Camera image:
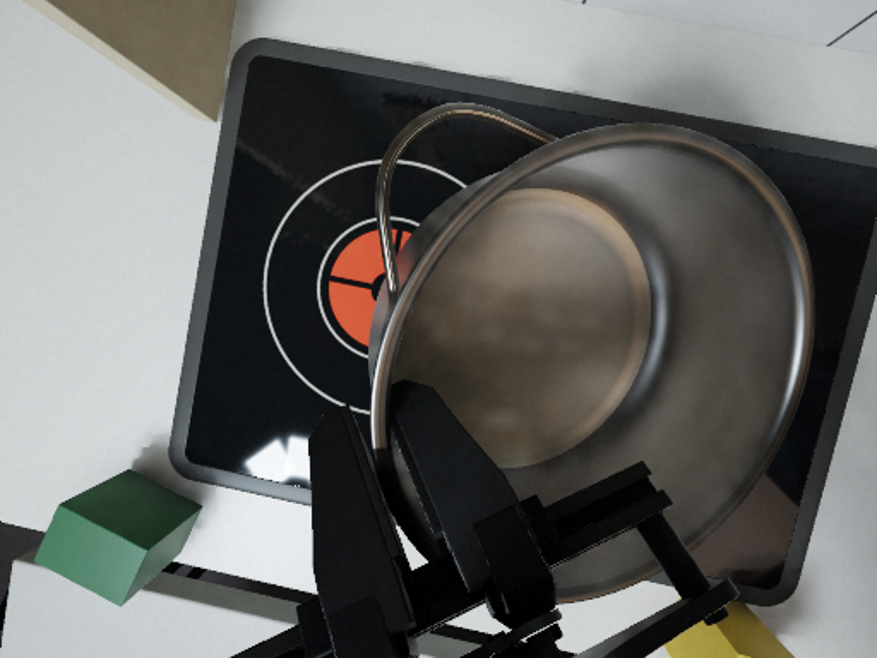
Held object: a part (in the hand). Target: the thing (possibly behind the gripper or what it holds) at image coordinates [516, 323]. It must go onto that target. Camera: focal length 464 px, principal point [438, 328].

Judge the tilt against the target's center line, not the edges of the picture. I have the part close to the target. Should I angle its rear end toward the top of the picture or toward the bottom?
Top
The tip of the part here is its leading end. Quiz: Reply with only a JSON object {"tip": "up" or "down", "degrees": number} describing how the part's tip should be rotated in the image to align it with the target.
{"tip": "down", "degrees": 11.5}
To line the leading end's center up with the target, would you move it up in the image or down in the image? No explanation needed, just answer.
up
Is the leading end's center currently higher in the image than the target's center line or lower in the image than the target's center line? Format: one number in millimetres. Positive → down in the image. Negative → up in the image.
3
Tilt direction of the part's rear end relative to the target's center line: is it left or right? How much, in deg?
19.0° right
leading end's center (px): [525, 337]
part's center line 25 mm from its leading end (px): [564, 360]
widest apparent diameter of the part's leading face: 285 px
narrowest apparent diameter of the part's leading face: 246 px
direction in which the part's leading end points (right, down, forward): [-0.28, -0.26, 0.93]
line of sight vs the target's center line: 7.3°
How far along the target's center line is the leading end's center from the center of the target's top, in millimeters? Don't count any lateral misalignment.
Hard to tell from nearly end-on: roughly 30 to 51 mm. A side view would help.
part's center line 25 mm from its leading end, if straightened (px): [537, 344]
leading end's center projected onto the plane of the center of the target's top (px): [514, 330]
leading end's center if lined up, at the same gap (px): [528, 328]
